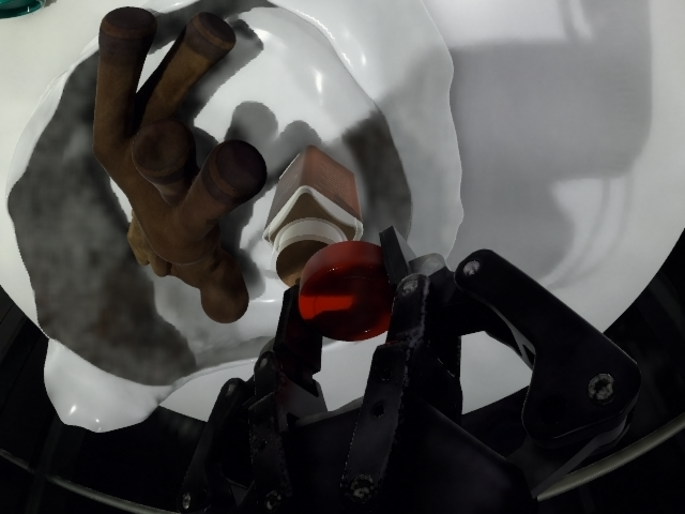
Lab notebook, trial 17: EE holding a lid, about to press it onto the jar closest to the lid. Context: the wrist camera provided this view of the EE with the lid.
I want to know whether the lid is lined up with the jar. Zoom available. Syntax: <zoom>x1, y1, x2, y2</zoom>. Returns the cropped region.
<zoom>180, 90, 470, 380</zoom>
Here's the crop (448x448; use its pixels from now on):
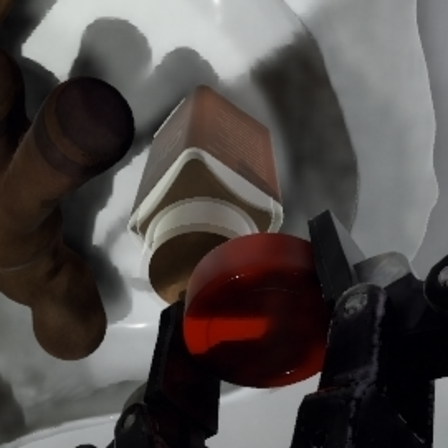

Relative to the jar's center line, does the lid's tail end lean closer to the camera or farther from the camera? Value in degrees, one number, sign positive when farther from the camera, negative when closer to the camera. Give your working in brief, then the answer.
Leading end at (264, 298)
10 mm back along its center line: (266, 322)
If it were straight, that would be at (266, 324)
The difference has a component of 1.5 px closer to the camera
At about 2.64 px/mm, that's 1.5 / 2.64 = 0.6 mm
Its tail end leans asin(0.6 / 10) = 3° that way, so its leading end points farther from the camera
Final answer: -3

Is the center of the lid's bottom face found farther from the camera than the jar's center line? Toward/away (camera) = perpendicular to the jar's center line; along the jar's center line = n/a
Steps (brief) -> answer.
Leading end at (264, 298), jar at (200, 275)
Gap along the axis ≈ 14.3 mm
Pushed straight on, it lands at (262, 266)
Its miss has a component of 9.3 px closer to the camera
Scale that way ≈ 2.54 px/mm
Offset = 9.3 / 2.54 = 3.7 mm
Final answer: No

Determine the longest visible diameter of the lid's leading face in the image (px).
157

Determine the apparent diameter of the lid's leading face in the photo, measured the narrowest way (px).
121

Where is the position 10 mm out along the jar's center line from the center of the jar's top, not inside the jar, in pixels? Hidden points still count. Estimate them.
(199, 297)

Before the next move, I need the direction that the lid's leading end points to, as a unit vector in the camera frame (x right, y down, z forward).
[-0.02, -0.57, 0.82]

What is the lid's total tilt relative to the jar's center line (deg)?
3
